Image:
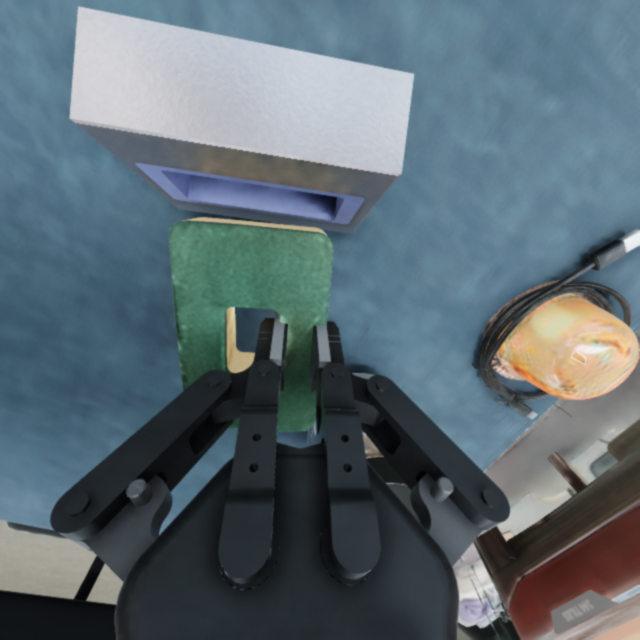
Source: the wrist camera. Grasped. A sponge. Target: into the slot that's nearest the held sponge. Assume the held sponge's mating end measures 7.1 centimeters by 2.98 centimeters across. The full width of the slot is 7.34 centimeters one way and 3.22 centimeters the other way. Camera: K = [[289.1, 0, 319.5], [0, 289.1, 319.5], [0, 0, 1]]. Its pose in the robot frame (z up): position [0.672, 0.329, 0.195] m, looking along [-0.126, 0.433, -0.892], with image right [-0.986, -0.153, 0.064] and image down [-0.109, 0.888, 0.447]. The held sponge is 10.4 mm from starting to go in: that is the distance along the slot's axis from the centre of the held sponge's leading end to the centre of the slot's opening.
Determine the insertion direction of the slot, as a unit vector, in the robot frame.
[0.00, -0.92, -0.40]
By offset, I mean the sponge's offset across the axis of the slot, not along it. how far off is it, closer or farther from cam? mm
farther, 3 mm
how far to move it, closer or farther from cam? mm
closer, 3 mm
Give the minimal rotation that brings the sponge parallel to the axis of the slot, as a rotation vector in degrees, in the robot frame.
[19, 1, -3]
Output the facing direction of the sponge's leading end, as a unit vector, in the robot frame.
[0.05, -1.00, -0.08]
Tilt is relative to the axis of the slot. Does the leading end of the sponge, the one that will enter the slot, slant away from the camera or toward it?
toward
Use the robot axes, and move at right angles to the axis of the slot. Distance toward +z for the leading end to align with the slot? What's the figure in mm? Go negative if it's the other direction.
3
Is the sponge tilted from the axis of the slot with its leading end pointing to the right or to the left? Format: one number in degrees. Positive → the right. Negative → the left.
-5
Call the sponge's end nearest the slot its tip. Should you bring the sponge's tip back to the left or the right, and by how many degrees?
The right, 5°
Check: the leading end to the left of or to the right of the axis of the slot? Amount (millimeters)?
0 mm
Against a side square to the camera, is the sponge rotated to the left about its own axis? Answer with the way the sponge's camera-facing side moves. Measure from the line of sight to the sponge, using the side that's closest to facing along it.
yes
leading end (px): (257, 224)
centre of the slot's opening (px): (259, 198)
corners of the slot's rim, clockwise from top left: (158, 169), (344, 198), (333, 220), (188, 199)
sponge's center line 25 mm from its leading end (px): (256, 276)
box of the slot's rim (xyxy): [158, 169, 344, 220]
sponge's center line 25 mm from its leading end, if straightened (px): (252, 277)
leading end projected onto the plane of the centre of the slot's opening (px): (260, 201)
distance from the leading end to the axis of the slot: 3 mm
